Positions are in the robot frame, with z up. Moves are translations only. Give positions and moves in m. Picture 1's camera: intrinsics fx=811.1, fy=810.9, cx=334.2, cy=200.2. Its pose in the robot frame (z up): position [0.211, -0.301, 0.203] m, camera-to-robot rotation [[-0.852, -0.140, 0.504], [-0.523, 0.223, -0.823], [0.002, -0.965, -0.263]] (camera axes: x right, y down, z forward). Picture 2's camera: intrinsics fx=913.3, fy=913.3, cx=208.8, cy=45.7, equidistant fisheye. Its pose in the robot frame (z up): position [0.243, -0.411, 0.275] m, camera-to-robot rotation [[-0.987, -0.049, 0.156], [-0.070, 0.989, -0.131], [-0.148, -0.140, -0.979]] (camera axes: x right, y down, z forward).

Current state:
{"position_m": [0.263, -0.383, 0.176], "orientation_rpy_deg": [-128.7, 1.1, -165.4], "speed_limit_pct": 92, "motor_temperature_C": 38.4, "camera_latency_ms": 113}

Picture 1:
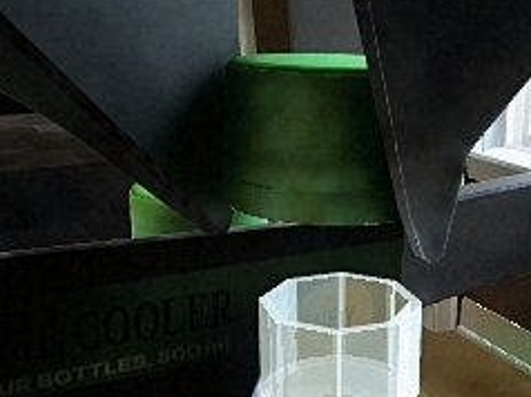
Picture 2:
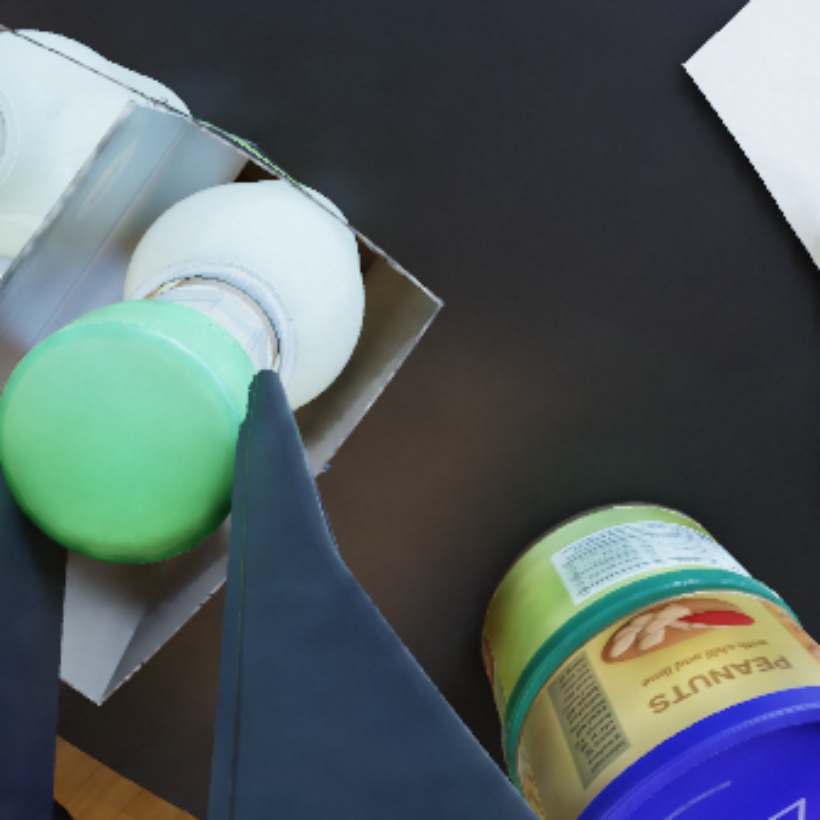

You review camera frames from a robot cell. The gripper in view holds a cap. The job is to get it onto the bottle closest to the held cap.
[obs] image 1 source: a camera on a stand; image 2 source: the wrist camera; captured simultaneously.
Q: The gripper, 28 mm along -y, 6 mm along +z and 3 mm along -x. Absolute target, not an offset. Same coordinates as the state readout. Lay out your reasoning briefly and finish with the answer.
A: Now at [0.263, -0.383, 0.176]
Move by [-0.003, -0.028, 0.006]
x: 0.263 - 0.003 = 0.260
y: -0.383 - 0.028 = -0.411
z: 0.176 + 0.006 = 0.182
So: [0.260, -0.411, 0.182]
